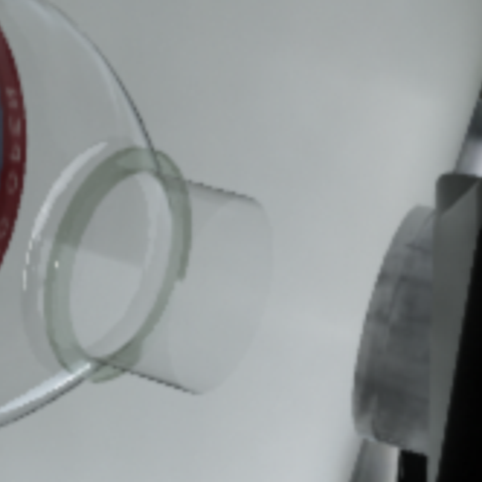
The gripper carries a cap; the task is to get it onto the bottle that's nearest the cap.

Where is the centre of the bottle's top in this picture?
(130, 268)

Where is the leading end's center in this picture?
(393, 322)

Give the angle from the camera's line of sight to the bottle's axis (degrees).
59.1°

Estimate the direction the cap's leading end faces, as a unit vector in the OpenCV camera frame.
[-0.94, -0.25, 0.24]

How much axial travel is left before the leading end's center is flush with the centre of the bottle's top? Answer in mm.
33 mm

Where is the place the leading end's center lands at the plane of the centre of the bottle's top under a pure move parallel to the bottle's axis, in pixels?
(158, 253)

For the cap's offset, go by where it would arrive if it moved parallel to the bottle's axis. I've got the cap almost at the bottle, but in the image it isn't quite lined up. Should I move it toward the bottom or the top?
bottom

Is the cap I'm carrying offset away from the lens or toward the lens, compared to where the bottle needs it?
It's offset away from the lens.

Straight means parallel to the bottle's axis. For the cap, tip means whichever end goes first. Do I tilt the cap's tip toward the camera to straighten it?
No.

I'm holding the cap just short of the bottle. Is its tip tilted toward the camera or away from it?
Toward the camera.

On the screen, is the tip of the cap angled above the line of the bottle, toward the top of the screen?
No

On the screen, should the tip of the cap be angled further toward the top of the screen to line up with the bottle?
Yes
